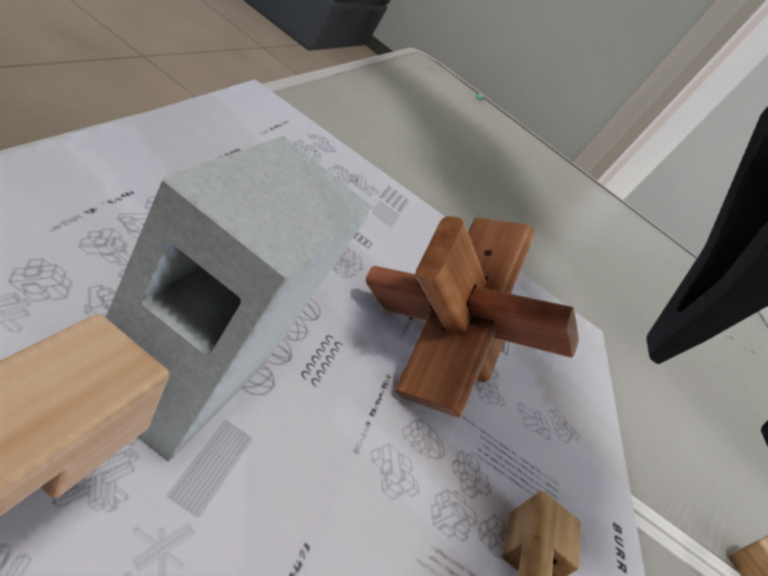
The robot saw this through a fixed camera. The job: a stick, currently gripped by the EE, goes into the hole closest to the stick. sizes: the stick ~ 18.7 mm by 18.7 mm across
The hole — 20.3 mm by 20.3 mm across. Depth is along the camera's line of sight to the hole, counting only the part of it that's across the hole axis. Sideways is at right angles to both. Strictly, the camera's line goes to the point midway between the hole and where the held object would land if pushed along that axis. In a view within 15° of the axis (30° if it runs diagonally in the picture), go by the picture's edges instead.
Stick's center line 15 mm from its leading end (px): (56, 414)
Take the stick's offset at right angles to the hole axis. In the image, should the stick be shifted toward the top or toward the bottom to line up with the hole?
Toward the top
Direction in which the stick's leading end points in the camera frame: [0.41, -0.38, 0.83]
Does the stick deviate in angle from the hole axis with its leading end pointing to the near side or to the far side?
Near side
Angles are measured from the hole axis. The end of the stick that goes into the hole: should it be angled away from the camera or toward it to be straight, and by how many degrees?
Away from the camera, 4°
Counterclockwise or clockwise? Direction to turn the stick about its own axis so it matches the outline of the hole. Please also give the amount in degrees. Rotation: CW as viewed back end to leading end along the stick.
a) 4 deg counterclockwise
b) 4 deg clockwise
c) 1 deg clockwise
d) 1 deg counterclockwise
b
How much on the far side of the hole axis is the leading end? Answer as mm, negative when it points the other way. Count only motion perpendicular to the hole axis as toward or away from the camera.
3.0
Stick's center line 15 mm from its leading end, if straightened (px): (62, 417)
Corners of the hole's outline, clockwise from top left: (168, 241), (242, 300), (208, 357), (140, 303)
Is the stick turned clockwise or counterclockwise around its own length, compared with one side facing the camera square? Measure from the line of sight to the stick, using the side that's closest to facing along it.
Counterclockwise
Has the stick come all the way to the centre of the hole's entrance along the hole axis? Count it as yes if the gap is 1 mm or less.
No
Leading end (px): (126, 371)
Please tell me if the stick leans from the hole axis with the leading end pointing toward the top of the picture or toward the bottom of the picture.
Down
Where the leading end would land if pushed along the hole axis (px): (193, 322)
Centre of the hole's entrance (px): (189, 301)
